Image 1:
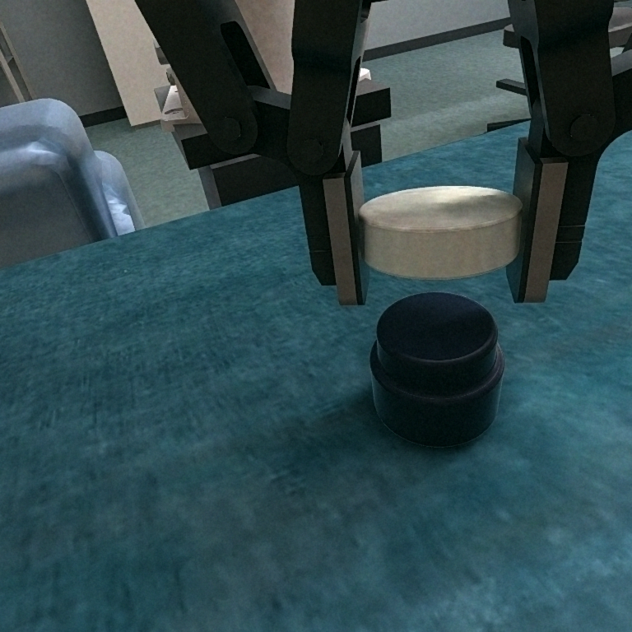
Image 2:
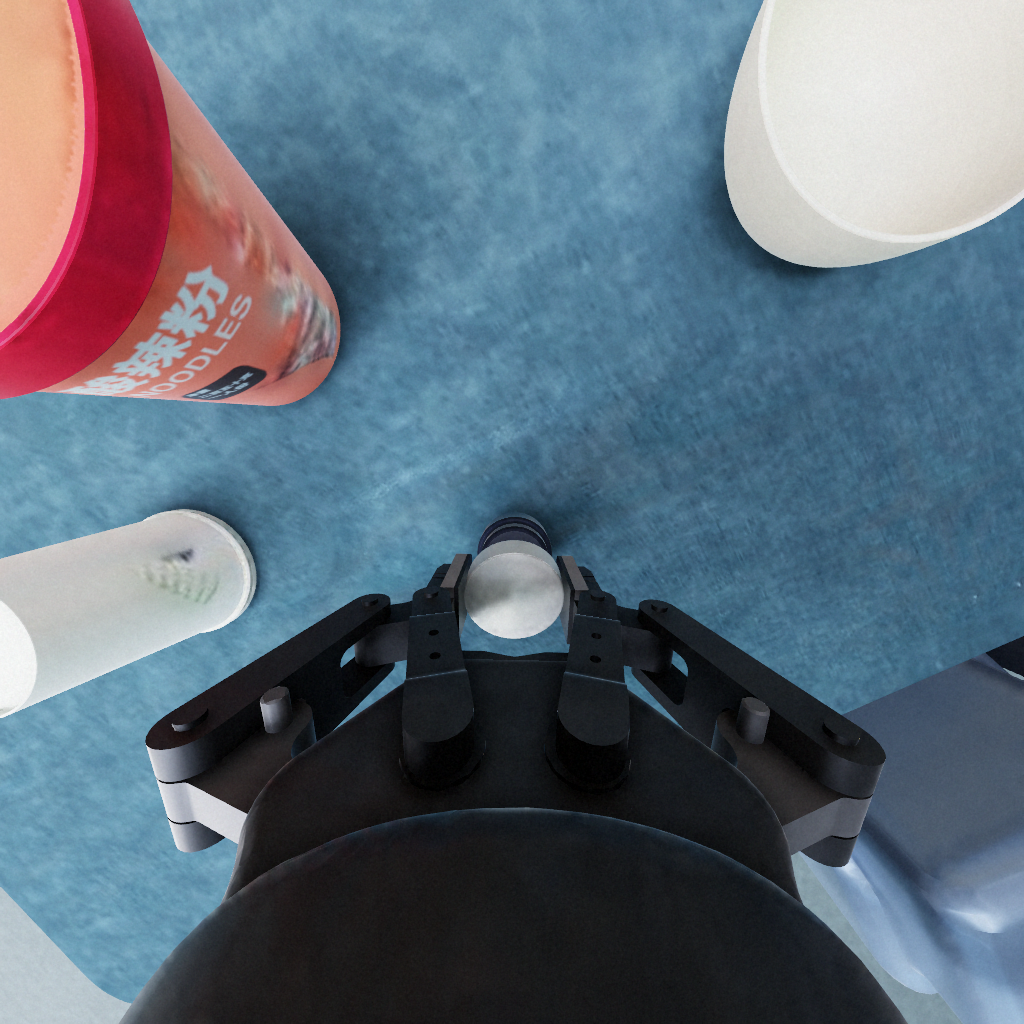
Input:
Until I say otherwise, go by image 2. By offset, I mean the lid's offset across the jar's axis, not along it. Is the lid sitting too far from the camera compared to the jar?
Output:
Yes
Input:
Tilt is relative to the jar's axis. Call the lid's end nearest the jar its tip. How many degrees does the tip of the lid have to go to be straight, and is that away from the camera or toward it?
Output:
11°, away from the camera
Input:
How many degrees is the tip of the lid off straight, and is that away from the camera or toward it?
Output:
11°, toward the camera
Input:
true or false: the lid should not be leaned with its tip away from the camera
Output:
false
